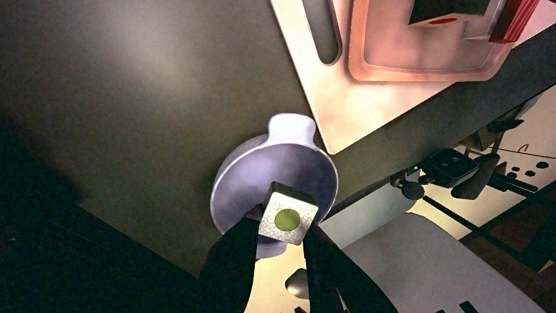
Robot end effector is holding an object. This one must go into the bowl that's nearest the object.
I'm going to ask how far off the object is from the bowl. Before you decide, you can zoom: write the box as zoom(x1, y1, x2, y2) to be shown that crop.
zoom(140, 100, 350, 310)
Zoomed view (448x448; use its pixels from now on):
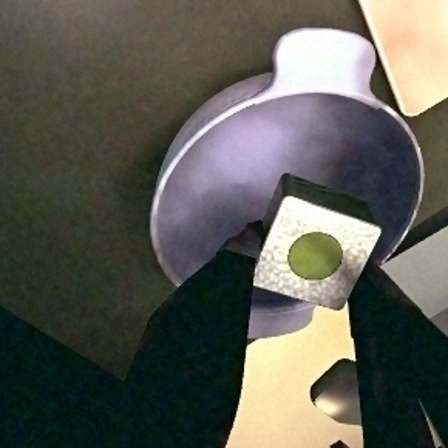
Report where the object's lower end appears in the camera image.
[308, 224]
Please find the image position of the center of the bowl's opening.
[299, 218]
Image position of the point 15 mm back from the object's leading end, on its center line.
[312, 246]
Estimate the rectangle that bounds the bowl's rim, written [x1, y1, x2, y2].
[156, 93, 420, 312]
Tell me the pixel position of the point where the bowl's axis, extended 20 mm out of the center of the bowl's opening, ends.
[314, 253]
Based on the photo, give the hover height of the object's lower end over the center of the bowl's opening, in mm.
7
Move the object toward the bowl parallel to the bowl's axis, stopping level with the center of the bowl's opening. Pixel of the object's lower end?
[303, 214]
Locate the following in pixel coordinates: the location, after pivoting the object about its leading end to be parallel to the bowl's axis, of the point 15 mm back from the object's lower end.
[320, 252]
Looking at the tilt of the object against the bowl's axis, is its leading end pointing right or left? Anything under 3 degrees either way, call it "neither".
right
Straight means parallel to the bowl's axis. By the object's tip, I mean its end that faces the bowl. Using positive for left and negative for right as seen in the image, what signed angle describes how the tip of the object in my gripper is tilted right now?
-7°
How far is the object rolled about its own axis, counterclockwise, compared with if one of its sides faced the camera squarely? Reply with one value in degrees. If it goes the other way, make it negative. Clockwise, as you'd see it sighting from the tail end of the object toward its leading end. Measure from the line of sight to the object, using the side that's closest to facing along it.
-33
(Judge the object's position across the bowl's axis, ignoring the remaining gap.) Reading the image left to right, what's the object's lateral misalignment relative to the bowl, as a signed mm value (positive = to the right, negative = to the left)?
+2 mm
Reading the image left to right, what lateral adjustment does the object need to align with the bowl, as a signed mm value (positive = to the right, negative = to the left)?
-2 mm
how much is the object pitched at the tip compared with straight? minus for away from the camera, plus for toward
-15°
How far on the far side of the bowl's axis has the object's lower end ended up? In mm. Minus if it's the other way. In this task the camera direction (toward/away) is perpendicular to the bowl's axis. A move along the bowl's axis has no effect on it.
-1
